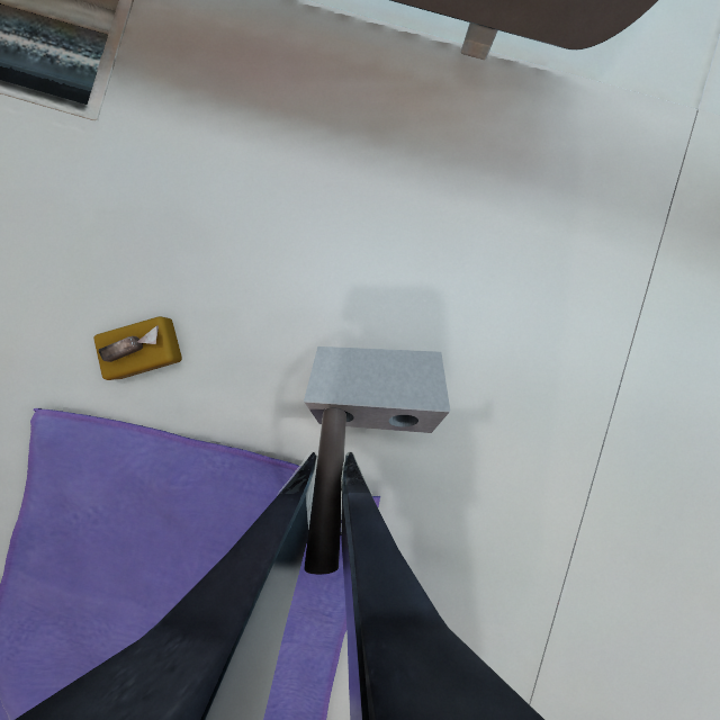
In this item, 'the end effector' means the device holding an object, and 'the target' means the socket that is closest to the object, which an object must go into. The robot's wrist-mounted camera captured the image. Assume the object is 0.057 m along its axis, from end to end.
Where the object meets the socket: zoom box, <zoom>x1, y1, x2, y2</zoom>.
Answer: <zoom>210, 340, 420, 550</zoom>
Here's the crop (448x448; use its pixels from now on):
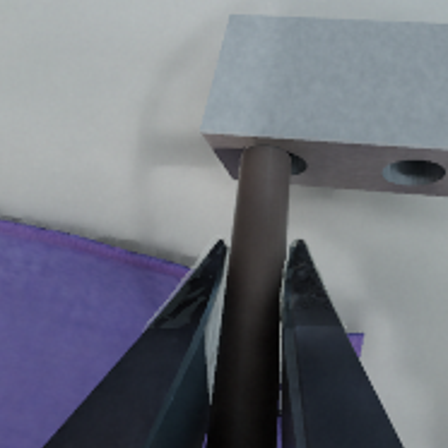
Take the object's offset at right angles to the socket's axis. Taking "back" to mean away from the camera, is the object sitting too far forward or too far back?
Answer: too far forward
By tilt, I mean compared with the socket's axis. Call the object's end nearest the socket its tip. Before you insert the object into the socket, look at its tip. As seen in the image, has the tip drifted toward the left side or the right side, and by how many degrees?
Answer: The left side, 4 degrees
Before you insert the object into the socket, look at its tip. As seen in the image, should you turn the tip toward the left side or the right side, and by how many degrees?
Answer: The right side, 4 degrees
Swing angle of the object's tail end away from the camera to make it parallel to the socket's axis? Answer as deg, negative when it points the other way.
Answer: +3
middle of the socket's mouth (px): [277, 163]
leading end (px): [266, 157]
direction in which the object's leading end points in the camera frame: [0.01, -0.81, 0.59]
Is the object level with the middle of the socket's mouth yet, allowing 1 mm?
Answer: yes
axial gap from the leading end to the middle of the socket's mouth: 1 mm
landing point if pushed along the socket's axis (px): [266, 154]
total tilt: 5°
